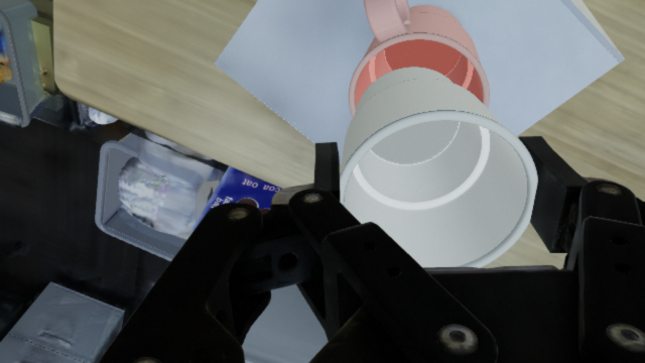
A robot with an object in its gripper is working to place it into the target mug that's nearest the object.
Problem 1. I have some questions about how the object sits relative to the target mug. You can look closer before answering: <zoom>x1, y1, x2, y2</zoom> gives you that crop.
<zoom>300, 0, 640, 340</zoom>
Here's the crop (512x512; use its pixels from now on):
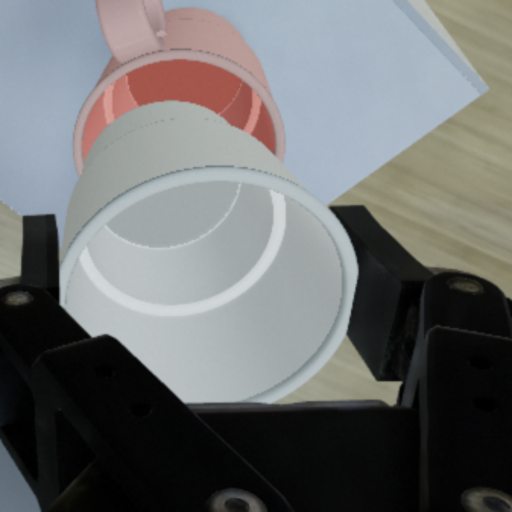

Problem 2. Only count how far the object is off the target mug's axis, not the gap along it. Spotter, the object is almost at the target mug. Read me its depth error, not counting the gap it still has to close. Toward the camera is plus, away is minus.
-0.8 mm

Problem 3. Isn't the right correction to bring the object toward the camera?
Yes

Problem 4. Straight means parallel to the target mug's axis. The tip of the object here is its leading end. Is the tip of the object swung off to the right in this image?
No.

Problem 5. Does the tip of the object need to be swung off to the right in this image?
Yes.

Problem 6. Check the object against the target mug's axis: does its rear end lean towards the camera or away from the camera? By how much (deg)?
towards, 6°

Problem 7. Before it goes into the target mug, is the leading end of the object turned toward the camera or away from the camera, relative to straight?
away

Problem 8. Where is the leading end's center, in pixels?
x=163, y=179

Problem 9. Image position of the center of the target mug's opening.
x=175, y=153

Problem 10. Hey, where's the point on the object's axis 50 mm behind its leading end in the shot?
x=191, y=269

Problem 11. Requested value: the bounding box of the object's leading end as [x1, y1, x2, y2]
[82, 99, 247, 250]

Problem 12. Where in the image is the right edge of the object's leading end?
x=246, y=181

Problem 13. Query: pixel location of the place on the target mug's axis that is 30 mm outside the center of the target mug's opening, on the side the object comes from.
x=169, y=205

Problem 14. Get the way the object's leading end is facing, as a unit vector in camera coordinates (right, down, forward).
[0.03, -0.52, 0.86]

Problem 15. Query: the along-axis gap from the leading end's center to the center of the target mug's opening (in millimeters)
14.6 mm

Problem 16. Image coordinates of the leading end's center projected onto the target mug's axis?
x=172, y=177

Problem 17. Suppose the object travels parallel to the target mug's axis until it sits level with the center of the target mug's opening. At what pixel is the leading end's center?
x=166, y=155

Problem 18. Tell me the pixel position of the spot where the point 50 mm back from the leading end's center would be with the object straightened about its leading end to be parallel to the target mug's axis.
x=150, y=286
